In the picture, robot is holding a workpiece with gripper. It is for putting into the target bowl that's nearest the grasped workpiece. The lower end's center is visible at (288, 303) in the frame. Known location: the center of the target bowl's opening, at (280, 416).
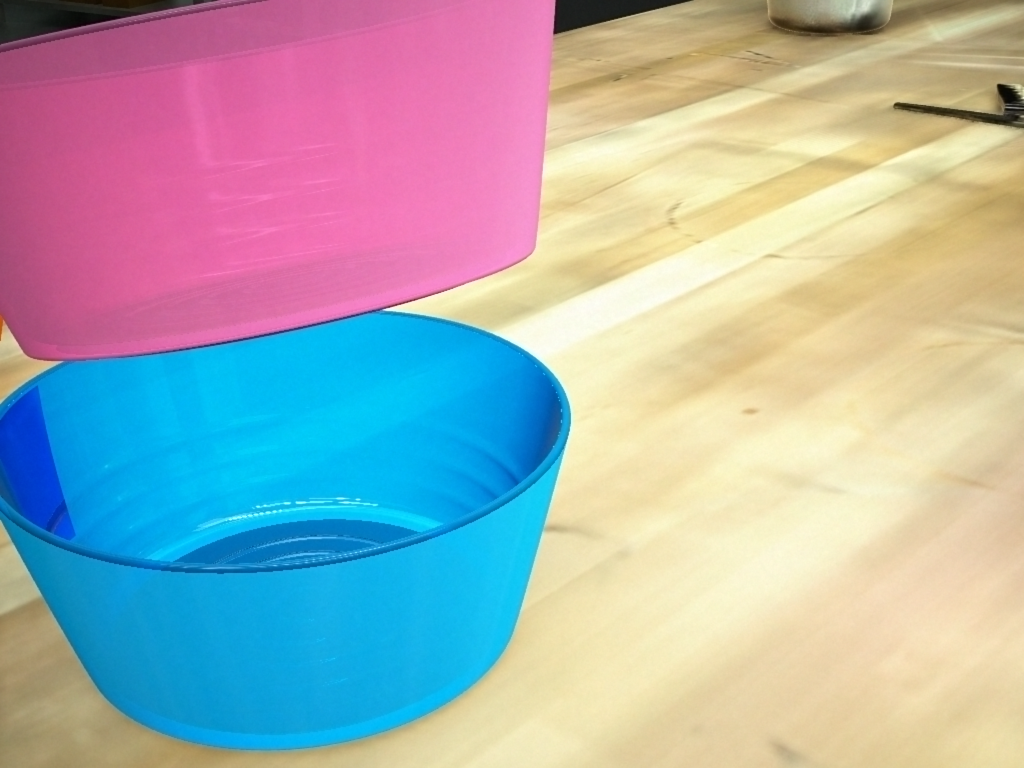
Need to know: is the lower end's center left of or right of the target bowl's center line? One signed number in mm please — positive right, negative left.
3.7
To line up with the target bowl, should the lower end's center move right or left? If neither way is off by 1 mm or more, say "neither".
Left
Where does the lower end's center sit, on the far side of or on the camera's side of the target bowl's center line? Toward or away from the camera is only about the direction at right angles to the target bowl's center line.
Camera's side
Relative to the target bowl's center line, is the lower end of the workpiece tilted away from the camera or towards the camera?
Towards
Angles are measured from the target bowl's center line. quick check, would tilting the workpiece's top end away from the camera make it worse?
yes
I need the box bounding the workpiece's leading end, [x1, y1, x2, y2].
[29, 249, 535, 368]
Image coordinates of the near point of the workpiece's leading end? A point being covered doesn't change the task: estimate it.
(284, 338)
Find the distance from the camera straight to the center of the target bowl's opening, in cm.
30.0 cm
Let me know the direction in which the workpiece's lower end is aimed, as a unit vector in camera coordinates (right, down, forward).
[0.19, 0.96, 0.19]
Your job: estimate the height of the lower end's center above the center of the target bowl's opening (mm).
31.5
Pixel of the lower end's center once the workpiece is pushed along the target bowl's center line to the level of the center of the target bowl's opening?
(302, 454)
